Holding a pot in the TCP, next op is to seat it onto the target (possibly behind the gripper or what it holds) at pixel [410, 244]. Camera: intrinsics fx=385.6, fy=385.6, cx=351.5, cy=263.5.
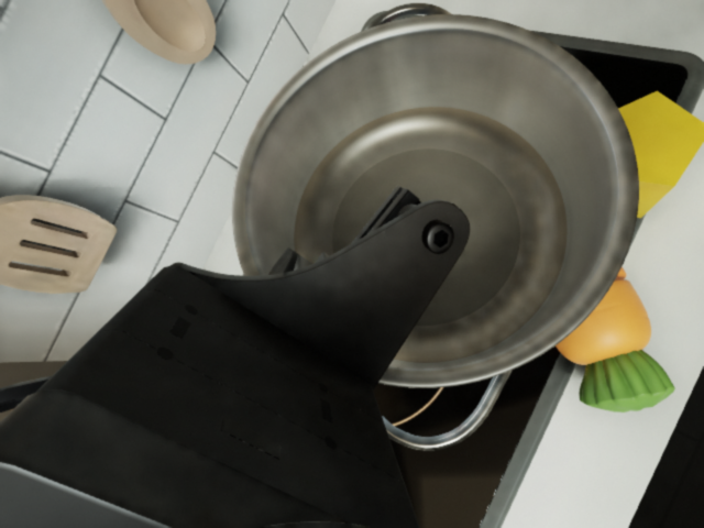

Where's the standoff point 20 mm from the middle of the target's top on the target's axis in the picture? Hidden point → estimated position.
[401, 235]

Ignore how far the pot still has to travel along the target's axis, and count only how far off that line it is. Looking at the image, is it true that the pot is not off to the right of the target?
No

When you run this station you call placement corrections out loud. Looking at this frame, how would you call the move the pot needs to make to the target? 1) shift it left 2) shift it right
1

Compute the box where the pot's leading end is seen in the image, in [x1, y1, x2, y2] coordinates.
[316, 134, 540, 345]

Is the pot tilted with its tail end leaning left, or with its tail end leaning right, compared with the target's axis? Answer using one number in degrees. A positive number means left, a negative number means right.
-8.2

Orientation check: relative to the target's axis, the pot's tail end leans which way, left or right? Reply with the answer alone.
right

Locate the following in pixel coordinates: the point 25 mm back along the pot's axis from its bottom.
[417, 212]

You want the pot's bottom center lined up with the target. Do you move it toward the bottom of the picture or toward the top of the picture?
up

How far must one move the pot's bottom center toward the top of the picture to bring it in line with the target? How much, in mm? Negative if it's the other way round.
8.3

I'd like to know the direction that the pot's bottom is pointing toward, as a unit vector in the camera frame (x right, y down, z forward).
[0.23, 0.23, 0.95]

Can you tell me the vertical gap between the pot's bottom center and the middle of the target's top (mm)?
48.1 mm

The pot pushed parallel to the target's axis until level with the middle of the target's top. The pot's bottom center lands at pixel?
[438, 256]

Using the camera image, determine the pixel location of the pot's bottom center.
[421, 233]

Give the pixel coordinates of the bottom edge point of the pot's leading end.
[425, 345]

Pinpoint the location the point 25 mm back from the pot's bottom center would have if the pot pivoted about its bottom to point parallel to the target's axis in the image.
[407, 215]

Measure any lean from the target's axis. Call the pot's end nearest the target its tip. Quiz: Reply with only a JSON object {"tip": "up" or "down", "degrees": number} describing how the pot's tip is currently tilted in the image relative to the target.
{"tip": "down", "degrees": 1.6}

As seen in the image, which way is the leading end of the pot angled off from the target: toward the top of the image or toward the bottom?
bottom
